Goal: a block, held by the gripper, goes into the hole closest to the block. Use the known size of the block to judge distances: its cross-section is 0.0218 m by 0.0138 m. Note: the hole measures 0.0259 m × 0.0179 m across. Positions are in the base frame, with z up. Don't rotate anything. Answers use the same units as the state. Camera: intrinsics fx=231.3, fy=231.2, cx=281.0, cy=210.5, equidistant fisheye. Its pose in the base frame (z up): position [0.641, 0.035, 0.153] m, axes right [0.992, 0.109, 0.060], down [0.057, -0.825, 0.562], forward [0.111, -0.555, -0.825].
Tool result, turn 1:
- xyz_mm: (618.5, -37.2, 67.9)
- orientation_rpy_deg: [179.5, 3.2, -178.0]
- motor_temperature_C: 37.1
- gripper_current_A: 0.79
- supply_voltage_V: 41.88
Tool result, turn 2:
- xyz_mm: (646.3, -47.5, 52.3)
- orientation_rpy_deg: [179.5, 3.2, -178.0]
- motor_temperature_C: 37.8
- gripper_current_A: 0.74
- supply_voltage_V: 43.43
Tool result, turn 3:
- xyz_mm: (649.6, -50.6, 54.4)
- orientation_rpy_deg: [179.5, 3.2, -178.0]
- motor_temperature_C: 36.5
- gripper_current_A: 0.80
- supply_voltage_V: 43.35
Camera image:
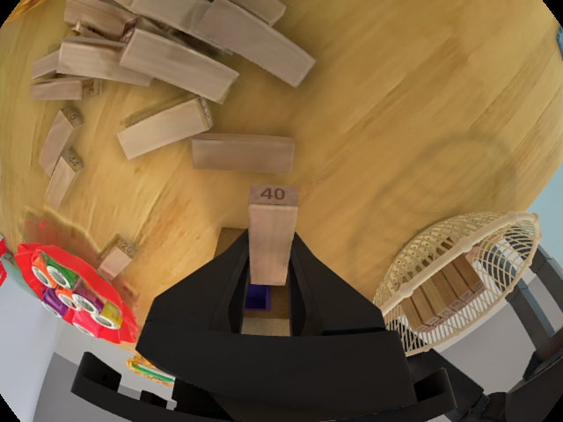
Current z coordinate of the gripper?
54.4 mm
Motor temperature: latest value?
36.5 C
